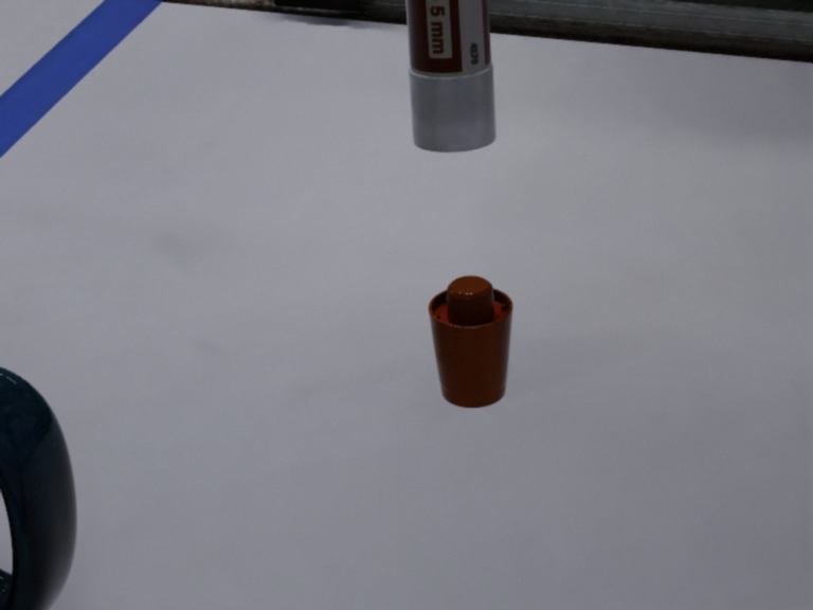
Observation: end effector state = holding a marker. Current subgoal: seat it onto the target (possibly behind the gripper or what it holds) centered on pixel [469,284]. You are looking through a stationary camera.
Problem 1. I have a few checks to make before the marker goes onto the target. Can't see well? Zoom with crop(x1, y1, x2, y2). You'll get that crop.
crop(260, 0, 750, 490)
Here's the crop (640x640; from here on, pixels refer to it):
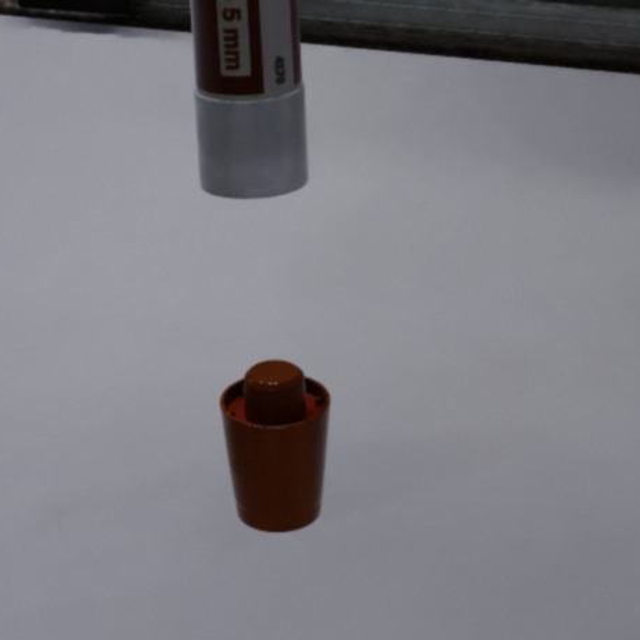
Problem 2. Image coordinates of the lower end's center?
x=254, y=182
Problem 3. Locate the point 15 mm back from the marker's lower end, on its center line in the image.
x=249, y=95
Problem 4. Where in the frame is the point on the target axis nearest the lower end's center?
x=267, y=181
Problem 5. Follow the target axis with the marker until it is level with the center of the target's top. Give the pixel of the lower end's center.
x=261, y=373
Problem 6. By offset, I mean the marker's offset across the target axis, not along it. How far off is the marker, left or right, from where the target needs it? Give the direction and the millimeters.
2 mm left
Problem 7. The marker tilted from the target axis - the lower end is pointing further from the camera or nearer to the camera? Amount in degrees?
9° nearer
